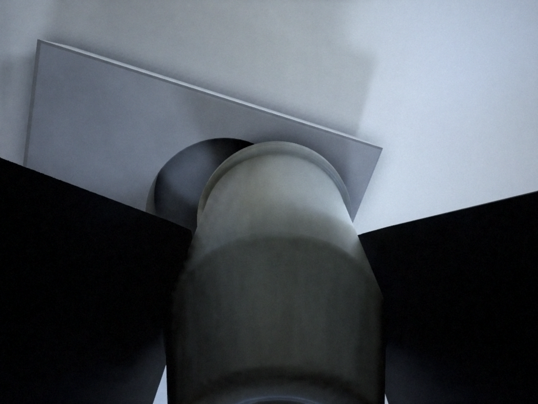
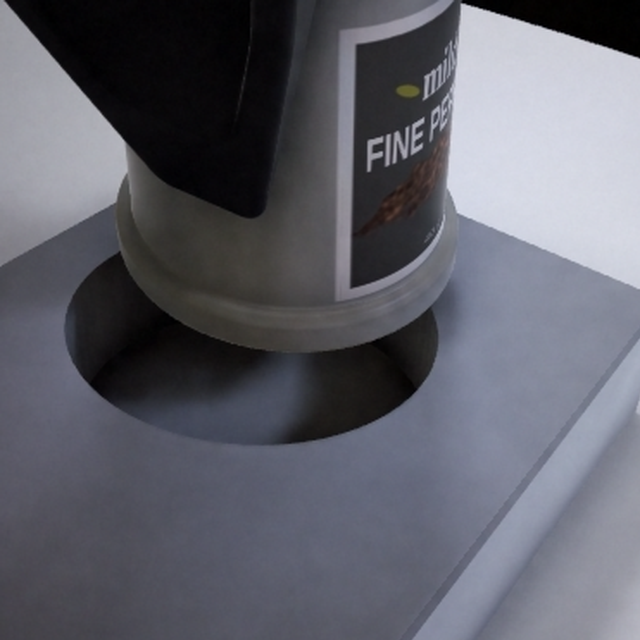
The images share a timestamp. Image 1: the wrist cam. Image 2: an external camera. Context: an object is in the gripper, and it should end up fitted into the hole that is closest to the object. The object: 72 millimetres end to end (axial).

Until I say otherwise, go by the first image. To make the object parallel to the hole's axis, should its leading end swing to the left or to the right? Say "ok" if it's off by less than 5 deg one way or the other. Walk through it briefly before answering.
Leading end at [274, 216]
50 mm back along its center line: [279, 330]
If it were straight, that would be at [321, 322]
The difference has a component of 42.7 px to the left
At about 5.75 px/mm, that's 42.7 / 5.75 = 7.4 mm
Its rear end leans asin(7.4 / 50) = 9° that way, so its leading end points to the right
=> Left

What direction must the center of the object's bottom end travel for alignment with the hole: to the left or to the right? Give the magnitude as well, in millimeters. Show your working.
Leading end at [274, 216], hole at [224, 216]
Gap along the axis ≈ 3.9 mm
Pushed straight in, it lands at [271, 212]
Its miss has a component of 47.3 px to the right
Scale that way ≈ 3.2 px/mm
Offset = 47.3 / 3.2 = 14.8 mm
=> 14.8 mm left
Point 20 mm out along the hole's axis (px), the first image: [226, 244]
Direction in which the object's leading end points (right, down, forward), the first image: [0.00, -0.36, 0.93]
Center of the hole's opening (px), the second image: [258, 320]
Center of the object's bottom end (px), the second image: [292, 237]
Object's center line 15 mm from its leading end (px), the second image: [292, 153]
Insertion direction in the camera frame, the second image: [-0.17, 0.77, 0.61]
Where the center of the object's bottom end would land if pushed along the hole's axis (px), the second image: [291, 259]

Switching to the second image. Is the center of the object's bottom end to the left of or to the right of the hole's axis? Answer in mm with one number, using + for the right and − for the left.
4.4

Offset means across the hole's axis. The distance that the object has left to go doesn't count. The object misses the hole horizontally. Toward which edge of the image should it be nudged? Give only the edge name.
left

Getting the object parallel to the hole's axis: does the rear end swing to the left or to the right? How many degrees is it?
1 deg right

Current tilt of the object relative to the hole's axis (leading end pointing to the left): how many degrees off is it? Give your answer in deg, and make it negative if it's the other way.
-1
